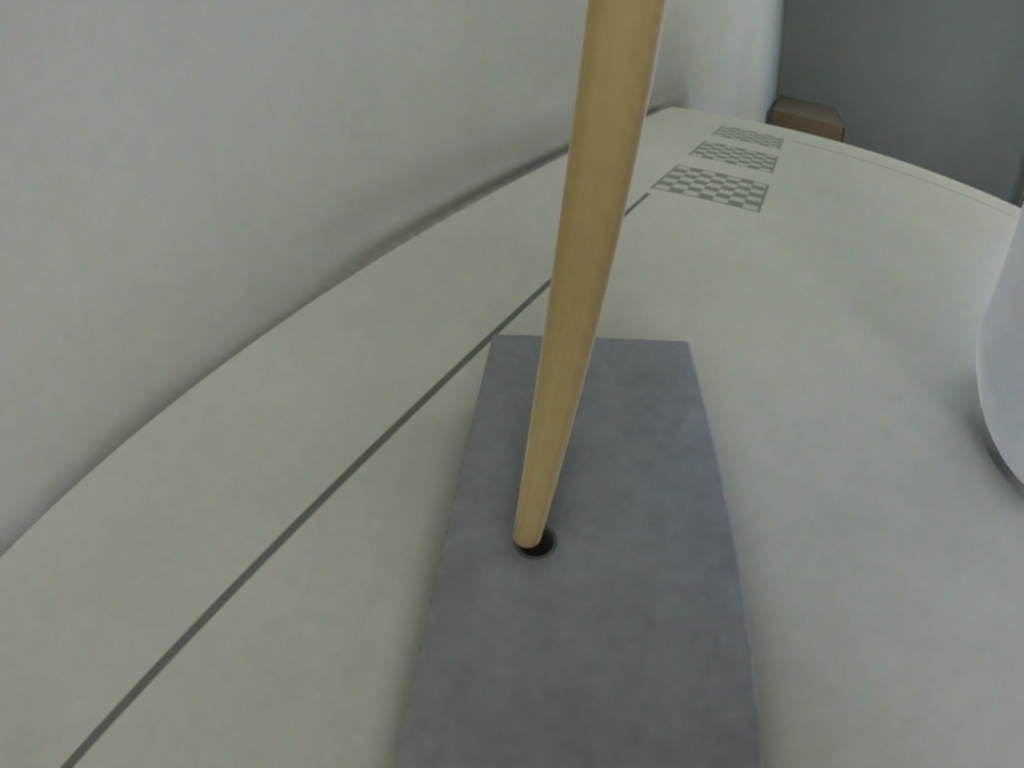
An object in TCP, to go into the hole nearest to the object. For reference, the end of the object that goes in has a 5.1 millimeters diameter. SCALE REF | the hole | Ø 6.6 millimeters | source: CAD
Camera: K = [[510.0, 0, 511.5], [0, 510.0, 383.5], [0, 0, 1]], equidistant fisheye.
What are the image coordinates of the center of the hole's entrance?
[535, 541]
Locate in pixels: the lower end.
[526, 536]
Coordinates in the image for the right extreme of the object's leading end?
[540, 537]
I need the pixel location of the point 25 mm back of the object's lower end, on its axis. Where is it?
[543, 460]
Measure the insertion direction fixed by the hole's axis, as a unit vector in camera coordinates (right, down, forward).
[0.04, 0.77, 0.64]
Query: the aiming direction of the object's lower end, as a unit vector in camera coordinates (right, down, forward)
[-0.07, 0.66, 0.74]
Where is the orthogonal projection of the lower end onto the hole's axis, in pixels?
[535, 534]
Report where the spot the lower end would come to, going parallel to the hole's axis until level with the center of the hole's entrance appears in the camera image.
[527, 543]
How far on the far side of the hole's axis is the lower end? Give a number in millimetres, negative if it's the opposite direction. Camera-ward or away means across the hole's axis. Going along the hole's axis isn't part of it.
-0.4
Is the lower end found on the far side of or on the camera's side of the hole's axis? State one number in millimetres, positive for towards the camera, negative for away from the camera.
0.4
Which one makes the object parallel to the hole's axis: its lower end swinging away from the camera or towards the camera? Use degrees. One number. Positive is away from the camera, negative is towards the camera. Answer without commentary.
-8
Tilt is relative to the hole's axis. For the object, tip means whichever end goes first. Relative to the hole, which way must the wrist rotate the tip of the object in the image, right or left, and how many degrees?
Right, 6 degrees
